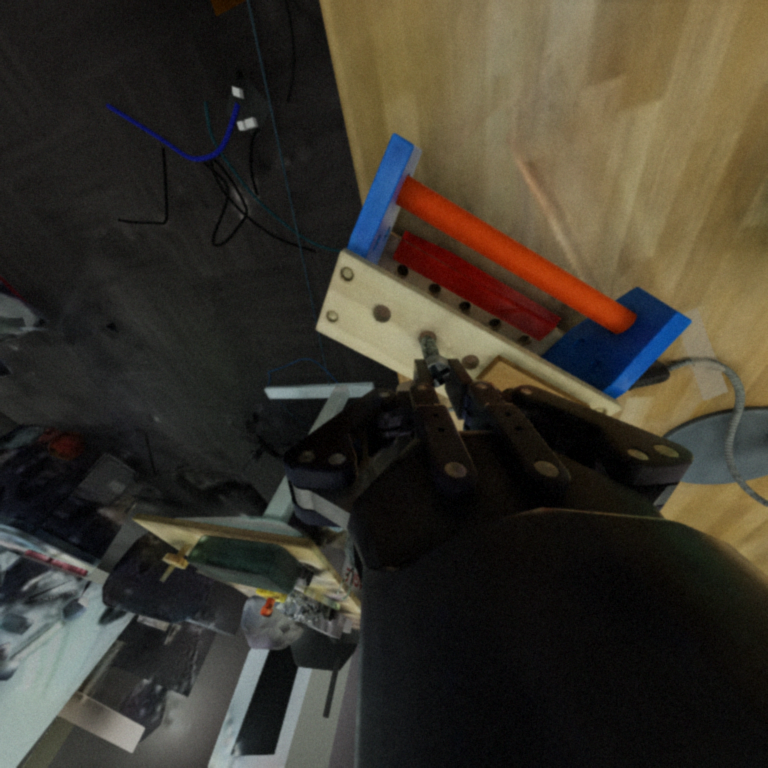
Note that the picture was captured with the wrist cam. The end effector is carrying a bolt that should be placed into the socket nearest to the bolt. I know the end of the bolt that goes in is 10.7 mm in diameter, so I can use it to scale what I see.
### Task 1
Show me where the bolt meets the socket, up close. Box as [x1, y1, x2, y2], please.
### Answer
[380, 280, 480, 380]
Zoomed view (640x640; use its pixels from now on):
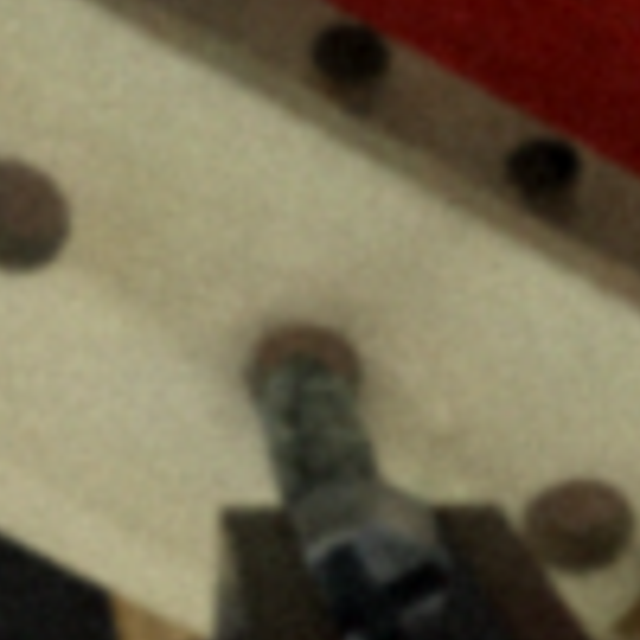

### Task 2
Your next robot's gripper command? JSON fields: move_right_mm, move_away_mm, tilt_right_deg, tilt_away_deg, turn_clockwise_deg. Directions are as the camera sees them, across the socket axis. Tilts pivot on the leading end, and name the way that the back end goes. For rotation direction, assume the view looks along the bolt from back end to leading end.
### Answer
{"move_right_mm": 0.9, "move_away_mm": 2.2, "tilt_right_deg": -12, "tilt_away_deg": 5, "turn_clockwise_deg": 0}

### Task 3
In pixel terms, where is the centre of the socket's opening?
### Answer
x=304, y=376

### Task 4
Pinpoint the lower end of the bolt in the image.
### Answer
x=296, y=378

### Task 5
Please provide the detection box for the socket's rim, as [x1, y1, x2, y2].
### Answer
[248, 325, 361, 425]

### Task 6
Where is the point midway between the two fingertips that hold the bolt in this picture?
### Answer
x=350, y=598

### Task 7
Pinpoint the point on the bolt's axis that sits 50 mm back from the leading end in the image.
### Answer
x=365, y=602

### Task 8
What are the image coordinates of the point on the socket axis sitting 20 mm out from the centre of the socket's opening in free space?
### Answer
x=290, y=461

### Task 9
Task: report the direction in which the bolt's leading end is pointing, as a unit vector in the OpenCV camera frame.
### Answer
[0.00, -0.57, 0.82]

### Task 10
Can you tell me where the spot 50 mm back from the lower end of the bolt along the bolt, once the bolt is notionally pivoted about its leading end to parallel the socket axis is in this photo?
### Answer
x=253, y=625

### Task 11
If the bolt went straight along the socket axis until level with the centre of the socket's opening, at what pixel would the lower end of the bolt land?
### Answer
x=300, y=359
